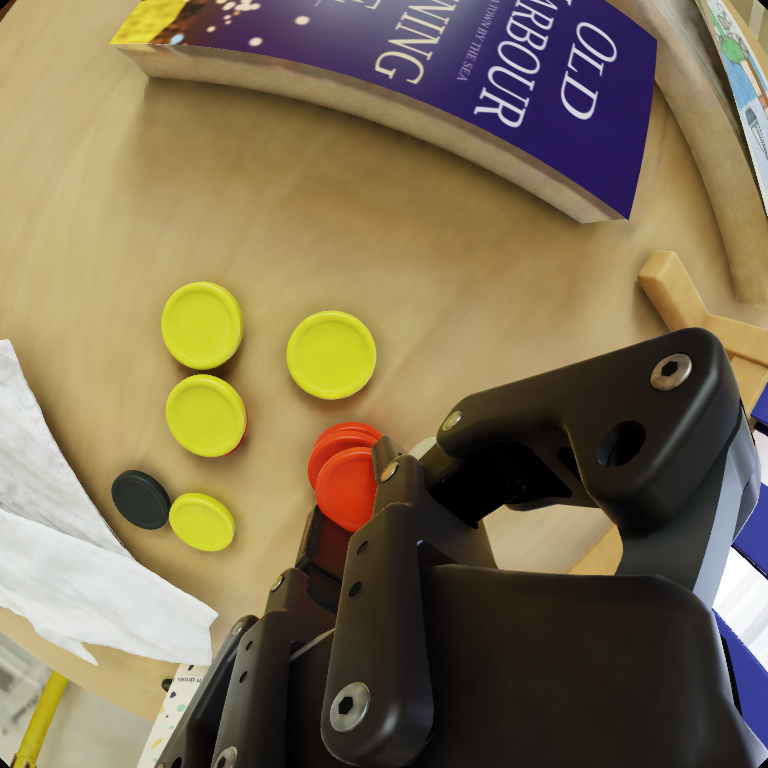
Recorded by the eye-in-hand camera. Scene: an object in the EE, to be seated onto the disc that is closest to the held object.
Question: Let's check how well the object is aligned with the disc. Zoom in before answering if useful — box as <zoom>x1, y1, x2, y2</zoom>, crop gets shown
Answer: <zoom>260, 410, 430, 580</zoom>
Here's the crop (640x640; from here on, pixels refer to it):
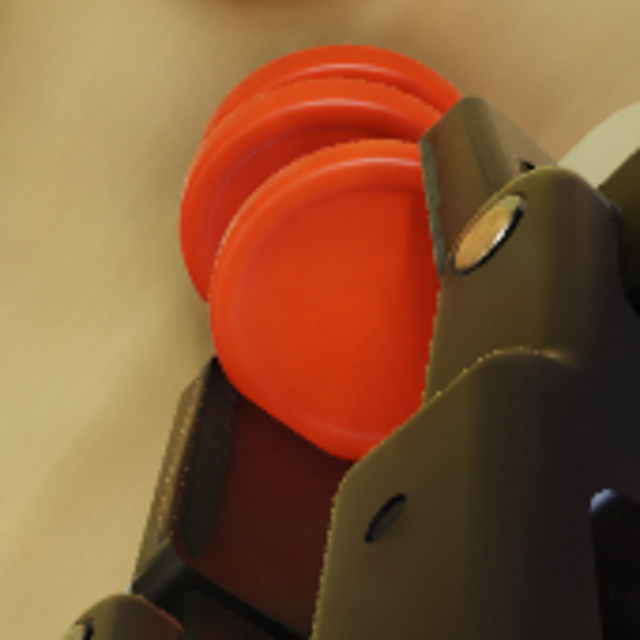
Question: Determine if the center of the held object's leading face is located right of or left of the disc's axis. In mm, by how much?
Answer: right, 3.9 mm
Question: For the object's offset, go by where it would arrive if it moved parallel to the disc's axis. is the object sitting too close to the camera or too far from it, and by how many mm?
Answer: too far from the camera, 1.1 mm
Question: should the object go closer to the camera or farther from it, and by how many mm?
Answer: closer to the camera, 1.1 mm
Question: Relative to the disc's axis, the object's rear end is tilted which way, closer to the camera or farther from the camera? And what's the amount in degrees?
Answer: closer, 11°
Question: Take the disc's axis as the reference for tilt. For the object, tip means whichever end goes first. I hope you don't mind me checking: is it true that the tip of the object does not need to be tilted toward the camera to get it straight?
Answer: No
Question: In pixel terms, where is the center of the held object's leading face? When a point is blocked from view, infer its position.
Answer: (380, 295)
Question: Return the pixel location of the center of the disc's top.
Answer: (336, 241)
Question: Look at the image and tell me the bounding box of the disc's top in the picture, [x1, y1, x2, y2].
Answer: [177, 101, 491, 366]
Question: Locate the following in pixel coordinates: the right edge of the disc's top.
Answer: (495, 229)
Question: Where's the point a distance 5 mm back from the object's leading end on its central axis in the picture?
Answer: (381, 316)
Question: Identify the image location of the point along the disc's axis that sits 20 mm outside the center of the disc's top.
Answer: (342, 360)
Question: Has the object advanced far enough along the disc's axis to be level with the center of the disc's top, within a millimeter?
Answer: no
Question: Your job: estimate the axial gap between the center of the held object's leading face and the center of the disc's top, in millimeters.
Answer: 8.7 mm
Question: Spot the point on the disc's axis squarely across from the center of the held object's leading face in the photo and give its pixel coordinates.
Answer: (338, 289)
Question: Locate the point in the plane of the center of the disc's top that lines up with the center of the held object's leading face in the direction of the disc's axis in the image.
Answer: (375, 247)
